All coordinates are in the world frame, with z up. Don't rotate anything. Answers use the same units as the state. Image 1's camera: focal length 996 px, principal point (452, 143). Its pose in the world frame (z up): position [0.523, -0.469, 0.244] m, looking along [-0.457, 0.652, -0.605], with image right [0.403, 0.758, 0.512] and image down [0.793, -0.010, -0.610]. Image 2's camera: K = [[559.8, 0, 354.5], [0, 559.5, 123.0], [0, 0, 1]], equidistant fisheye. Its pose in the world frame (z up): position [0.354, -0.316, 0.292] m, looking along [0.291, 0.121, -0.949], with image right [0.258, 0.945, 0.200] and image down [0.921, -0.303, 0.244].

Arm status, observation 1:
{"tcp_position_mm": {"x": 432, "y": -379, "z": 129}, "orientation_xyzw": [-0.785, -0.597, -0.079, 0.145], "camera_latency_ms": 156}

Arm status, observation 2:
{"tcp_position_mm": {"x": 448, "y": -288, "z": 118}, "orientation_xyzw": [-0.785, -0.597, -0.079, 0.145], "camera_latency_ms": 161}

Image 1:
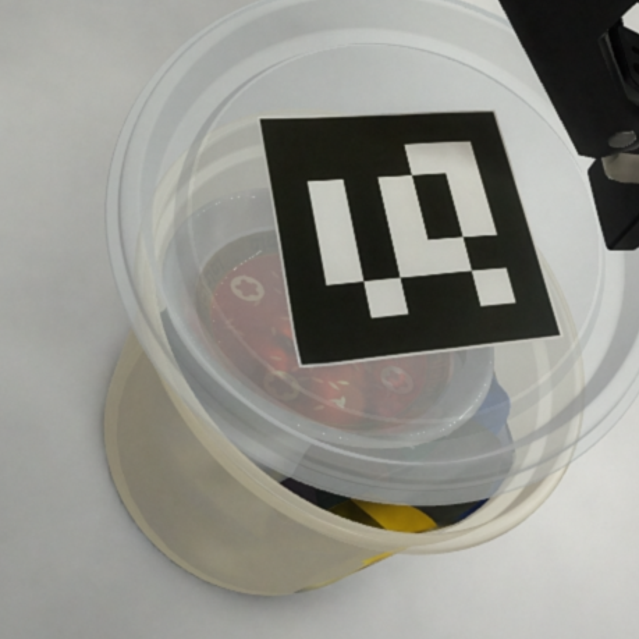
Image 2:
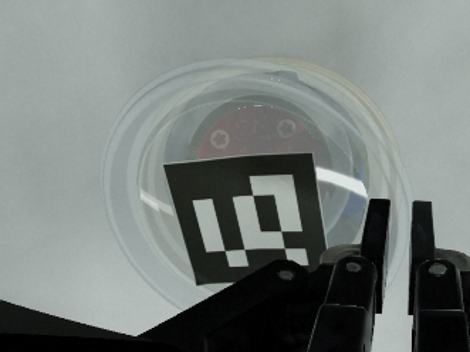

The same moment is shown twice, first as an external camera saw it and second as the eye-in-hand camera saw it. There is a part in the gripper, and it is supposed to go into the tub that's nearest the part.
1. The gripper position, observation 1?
{"x": 432, "y": -379, "z": 129}

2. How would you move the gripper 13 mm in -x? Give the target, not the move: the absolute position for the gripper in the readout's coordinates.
{"x": 435, "y": -288, "z": 118}

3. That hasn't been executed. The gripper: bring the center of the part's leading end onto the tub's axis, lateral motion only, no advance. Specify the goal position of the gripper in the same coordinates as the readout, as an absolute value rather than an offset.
{"x": 454, "y": -281, "z": 118}
